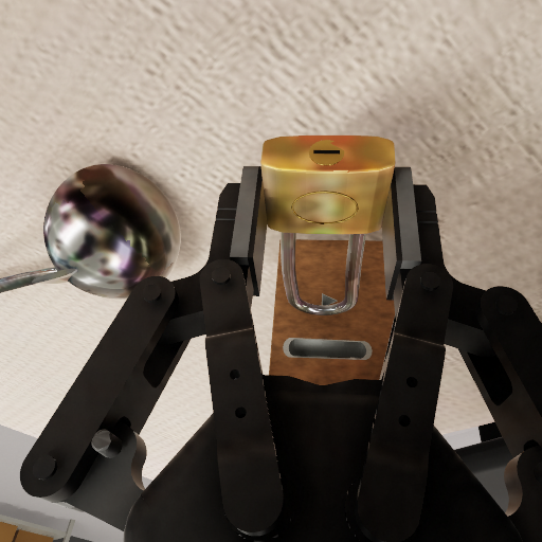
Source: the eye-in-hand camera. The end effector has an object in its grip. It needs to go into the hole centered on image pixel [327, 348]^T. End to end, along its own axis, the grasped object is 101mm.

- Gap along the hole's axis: 1.2 cm

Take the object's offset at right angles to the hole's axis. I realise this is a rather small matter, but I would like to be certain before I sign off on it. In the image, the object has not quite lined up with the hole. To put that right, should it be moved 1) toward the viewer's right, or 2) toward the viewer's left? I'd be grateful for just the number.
1
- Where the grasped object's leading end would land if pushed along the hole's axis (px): [321, 328]
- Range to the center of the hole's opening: 23.8 cm

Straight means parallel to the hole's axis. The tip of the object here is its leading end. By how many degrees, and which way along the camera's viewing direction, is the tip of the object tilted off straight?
9° away from the camera

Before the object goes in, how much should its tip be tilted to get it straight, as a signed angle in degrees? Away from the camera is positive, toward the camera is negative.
-9°
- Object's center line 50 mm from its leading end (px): [324, 250]
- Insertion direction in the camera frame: [0.05, 0.66, 0.75]
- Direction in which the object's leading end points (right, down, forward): [0.07, 0.54, 0.84]
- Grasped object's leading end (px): [322, 313]

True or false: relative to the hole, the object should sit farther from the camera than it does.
False

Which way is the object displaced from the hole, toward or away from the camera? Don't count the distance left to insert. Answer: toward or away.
away
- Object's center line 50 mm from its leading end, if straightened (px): [325, 235]
